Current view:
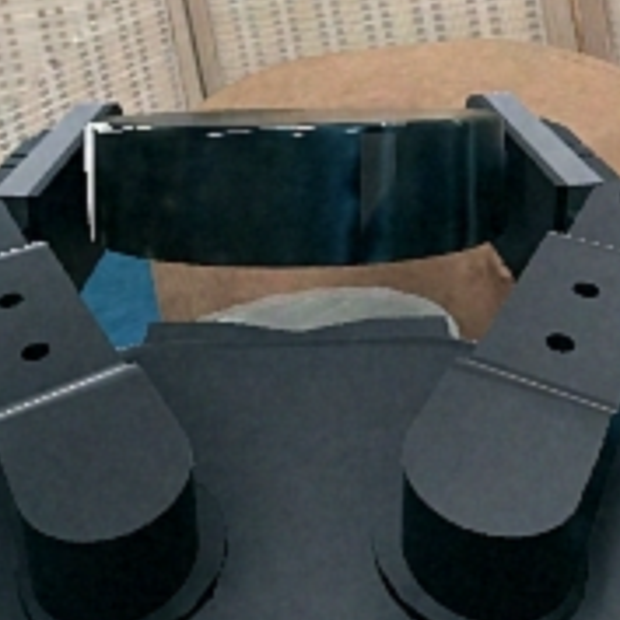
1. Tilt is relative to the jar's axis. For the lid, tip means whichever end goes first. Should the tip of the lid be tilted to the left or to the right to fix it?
The tip should be tilted to the right.
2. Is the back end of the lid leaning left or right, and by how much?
Right, 11°
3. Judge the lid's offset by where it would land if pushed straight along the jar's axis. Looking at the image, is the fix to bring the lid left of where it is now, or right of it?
The fix is to bring it left.
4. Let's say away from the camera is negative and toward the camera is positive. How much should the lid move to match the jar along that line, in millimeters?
+5 mm
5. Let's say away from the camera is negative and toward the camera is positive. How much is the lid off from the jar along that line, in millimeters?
-5 mm
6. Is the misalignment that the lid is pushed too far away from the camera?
Yes
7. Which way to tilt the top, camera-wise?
Toward the camera.
